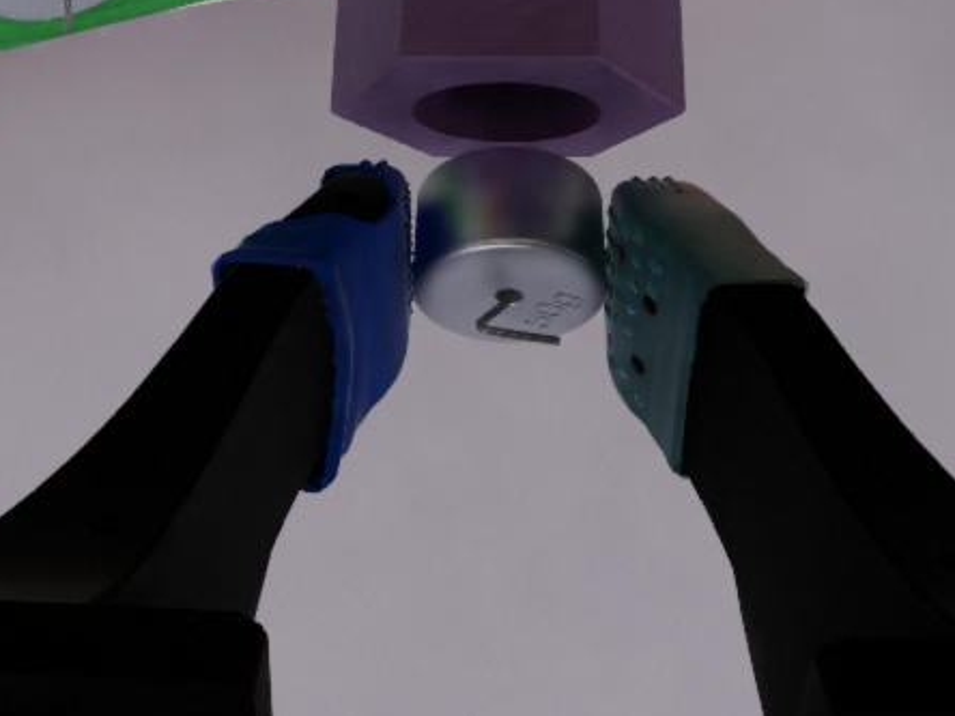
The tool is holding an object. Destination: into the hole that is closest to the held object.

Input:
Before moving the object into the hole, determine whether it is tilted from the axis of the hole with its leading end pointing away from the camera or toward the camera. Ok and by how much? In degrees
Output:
away, 20.9 degrees
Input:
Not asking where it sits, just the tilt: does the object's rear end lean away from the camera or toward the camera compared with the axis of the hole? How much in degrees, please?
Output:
toward, 20.9 degrees
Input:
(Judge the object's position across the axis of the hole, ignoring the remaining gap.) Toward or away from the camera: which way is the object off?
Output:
Away from the camera
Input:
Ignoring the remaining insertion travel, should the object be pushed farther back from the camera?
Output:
No.
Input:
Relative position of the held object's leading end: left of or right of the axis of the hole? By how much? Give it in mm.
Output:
right, 0.5 mm
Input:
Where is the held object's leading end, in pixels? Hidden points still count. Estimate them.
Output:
(509, 199)
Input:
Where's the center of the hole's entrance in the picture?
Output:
(506, 114)
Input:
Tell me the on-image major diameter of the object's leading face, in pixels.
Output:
184 px
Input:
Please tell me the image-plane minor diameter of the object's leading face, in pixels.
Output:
107 px
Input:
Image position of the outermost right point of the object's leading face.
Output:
(601, 200)
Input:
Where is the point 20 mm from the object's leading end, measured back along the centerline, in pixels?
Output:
(508, 333)
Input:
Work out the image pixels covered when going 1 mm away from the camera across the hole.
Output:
2.3
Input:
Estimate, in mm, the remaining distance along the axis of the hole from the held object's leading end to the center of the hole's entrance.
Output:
10.4 mm
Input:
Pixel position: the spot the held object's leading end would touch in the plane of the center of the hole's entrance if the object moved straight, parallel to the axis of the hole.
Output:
(510, 124)
